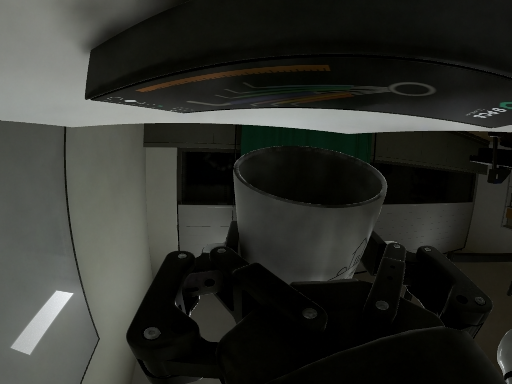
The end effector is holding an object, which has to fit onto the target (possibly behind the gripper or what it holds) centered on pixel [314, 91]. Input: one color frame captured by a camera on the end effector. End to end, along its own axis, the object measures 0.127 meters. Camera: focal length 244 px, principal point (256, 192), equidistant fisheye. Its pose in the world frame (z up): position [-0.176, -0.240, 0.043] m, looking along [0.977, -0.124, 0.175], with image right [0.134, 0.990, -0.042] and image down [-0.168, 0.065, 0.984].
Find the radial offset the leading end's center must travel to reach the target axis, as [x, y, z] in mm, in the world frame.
[-14.8, -1.9, 0.0]
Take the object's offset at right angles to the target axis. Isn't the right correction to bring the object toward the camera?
Yes
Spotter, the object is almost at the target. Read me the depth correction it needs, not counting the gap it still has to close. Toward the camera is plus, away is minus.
+15.0 mm
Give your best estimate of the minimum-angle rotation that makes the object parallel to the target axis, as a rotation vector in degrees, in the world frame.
[-1, -17, 0]
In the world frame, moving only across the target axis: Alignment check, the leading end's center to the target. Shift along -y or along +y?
-y
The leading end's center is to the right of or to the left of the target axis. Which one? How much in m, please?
0.0005 m right
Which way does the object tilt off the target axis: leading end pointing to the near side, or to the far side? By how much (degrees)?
17 deg to the near side
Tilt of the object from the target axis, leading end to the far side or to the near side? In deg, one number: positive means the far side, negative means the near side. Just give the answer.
-17
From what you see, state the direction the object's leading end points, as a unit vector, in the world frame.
[-0.29, 0.02, -0.96]
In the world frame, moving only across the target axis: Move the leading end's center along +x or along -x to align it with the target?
-x
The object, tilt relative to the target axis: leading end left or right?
Right
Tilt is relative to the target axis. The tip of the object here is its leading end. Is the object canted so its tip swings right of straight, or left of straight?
Right
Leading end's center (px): (311, 167)
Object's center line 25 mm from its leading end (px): (306, 206)
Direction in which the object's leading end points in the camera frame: [0.02, -0.89, -0.46]
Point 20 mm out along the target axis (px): (312, 132)
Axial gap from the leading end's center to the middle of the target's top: 0.0379 m
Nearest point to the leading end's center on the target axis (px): (310, 169)
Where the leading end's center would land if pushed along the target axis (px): (314, 98)
